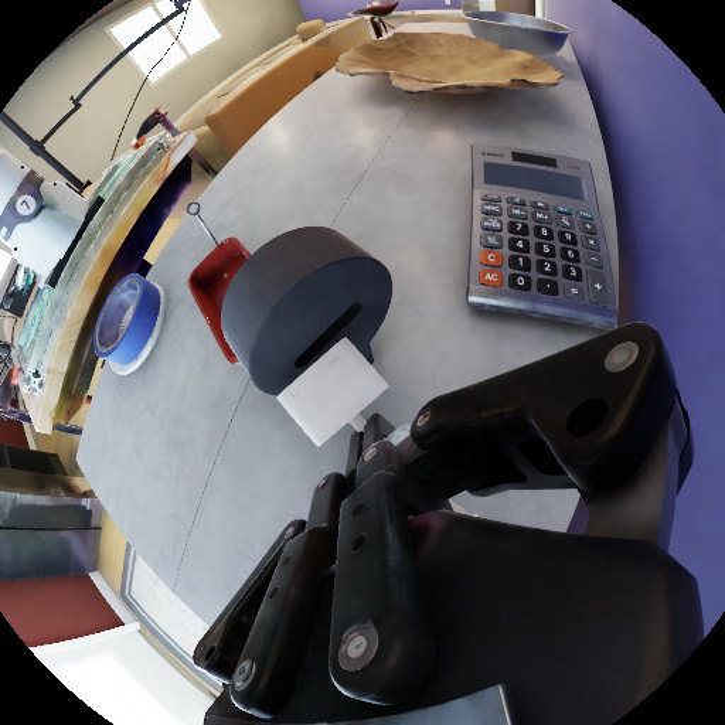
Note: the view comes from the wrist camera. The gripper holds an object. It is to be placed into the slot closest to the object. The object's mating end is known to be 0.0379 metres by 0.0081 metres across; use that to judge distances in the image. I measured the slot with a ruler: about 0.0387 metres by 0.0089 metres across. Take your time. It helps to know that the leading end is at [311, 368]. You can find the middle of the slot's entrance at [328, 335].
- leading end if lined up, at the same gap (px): [338, 344]
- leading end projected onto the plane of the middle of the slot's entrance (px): [302, 357]
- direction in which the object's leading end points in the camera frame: [-0.66, -0.75, 0.07]

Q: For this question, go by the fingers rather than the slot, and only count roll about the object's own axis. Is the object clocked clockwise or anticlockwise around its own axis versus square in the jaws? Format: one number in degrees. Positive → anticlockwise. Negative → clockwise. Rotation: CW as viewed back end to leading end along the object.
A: -10
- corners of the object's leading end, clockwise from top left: [274, 398], [345, 336], [346, 338], [280, 397]

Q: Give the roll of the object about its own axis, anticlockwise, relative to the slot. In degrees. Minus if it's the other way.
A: -2
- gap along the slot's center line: 6.4 mm

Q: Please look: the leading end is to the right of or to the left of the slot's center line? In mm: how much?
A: left, 14.5 mm

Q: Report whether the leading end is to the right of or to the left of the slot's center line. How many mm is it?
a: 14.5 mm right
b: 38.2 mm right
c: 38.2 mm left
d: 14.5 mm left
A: d
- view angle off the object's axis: 81°

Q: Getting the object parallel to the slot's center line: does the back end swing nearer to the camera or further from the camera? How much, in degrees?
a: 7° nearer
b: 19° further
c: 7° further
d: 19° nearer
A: d

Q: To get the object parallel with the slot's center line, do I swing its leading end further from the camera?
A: yes
